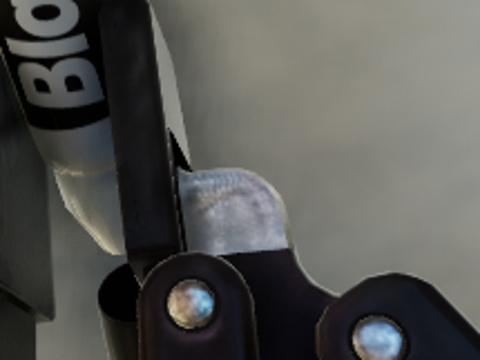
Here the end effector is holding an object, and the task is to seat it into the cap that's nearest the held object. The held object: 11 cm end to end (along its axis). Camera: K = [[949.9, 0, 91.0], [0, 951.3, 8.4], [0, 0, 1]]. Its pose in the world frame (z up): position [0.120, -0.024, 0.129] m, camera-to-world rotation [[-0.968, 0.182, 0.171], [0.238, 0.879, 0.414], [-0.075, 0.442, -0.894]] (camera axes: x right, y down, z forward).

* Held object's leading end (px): (125, 236)
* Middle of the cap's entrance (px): (142, 289)
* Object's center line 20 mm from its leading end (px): (92, 135)
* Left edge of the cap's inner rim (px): (98, 302)
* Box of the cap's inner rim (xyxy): [98, 258, 186, 322]
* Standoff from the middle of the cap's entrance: 11 mm
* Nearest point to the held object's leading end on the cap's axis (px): (126, 235)
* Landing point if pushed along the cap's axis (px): (140, 290)
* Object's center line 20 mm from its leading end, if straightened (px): (95, 131)
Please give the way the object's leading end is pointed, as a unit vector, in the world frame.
[-0.02, 1.00, -0.05]
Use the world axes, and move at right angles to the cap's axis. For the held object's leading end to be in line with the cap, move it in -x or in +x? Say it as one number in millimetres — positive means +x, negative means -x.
0
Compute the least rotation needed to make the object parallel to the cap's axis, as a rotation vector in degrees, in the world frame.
[3, 0, -1]
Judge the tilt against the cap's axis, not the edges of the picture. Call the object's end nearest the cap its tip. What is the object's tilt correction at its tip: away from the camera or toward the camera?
The tip needs 3° toward the camera.
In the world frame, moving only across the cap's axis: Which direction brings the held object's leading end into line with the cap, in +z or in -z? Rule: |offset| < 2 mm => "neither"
neither
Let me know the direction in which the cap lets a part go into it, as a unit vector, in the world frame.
[0.00, 1.00, 0.00]
